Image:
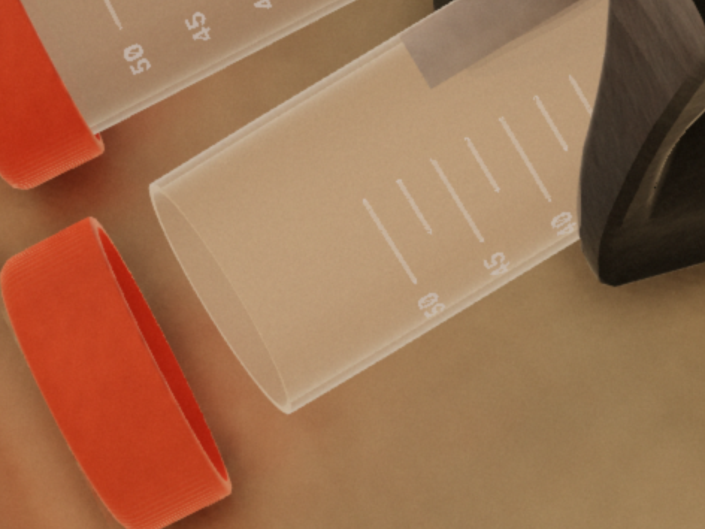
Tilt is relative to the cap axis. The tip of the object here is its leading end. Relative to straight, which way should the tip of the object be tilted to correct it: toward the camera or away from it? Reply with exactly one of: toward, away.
toward
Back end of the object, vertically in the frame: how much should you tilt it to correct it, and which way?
4°, down
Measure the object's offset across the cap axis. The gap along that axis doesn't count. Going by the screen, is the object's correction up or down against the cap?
The correction is down on the screen.
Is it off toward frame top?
Yes
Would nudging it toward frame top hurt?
Yes
